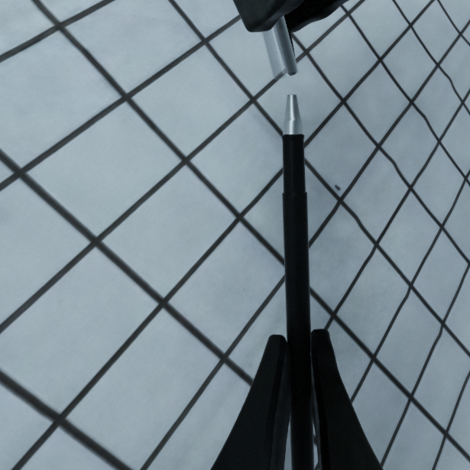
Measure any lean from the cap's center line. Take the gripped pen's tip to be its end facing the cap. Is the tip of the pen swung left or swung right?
It's swung right.
